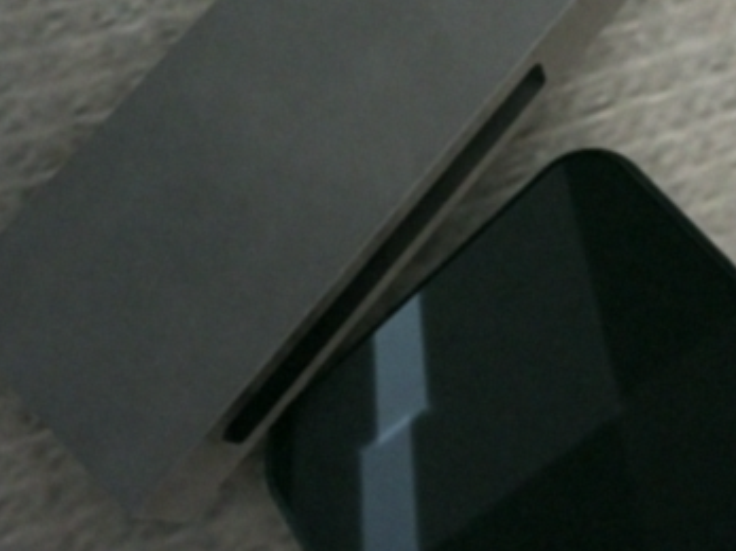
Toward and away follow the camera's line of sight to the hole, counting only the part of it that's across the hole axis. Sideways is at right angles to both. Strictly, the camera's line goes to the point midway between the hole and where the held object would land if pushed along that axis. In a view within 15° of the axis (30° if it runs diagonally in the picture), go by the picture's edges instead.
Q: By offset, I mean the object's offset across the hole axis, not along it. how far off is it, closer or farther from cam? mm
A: closer, 1.8 mm

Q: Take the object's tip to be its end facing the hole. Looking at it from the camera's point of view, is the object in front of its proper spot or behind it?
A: front

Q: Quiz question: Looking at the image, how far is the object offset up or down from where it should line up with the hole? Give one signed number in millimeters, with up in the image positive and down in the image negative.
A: -1.4 mm

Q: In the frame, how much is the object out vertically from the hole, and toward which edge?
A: 1.4 mm, toward the bottom edge

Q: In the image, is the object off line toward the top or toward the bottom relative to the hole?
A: Toward the bottom

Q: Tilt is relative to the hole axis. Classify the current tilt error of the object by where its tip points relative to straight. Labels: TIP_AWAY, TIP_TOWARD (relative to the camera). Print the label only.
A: TIP_AWAY

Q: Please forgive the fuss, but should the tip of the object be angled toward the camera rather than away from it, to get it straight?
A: Yes

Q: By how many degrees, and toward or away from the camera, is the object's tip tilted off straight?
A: 11 degrees, away from the camera.

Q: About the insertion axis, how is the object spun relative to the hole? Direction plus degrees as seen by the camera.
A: CCW 6°

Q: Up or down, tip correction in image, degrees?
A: Down 11°

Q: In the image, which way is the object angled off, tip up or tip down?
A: Tip up

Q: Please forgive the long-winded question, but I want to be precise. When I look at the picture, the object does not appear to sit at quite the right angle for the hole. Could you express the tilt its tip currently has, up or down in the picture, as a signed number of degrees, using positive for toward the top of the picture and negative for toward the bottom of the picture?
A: +11°
